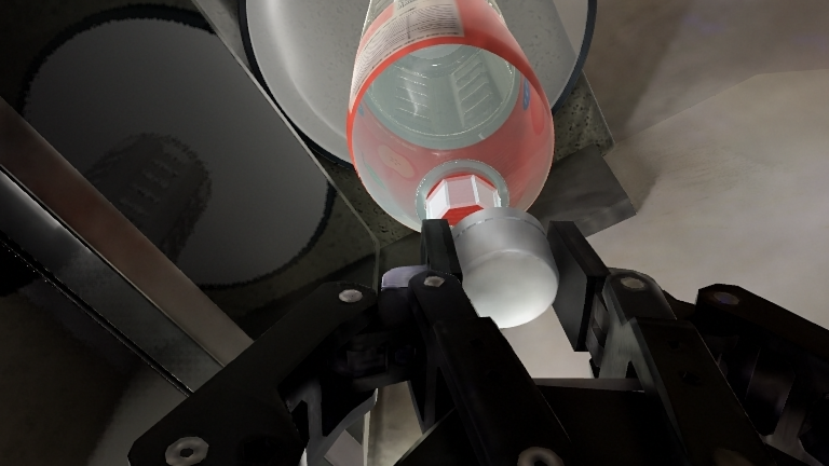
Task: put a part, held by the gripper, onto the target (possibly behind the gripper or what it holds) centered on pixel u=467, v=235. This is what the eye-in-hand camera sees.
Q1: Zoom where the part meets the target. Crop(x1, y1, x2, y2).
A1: crop(390, 110, 600, 320)
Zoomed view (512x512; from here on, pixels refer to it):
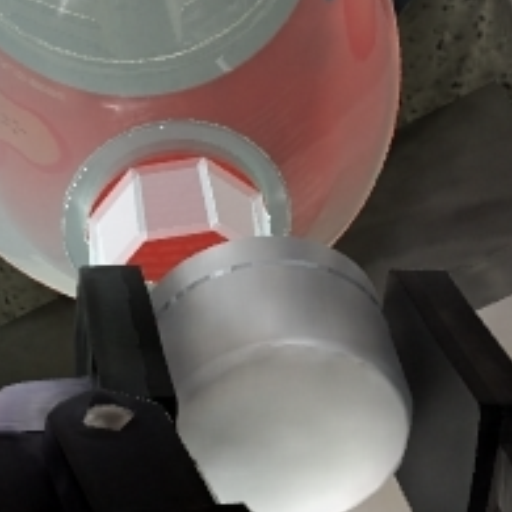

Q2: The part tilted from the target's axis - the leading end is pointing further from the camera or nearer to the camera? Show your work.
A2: If it were straight, the part would be seen about 36° from end-on
It's seen about 41° from end-on
Its rear end leans 41 - 36 = 5° further from the camera, so its leading end points nearer to the camera
Answer: nearer
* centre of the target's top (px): (188, 305)
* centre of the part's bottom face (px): (256, 334)
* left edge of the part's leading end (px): (134, 358)
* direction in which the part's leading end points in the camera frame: [-0.04, -0.62, 0.78]
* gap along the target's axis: 7.0 mm
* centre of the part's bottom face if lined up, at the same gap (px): (193, 337)
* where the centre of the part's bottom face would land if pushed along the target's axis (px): (249, 303)
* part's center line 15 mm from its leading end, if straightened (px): (272, 408)
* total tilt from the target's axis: 5 degrees
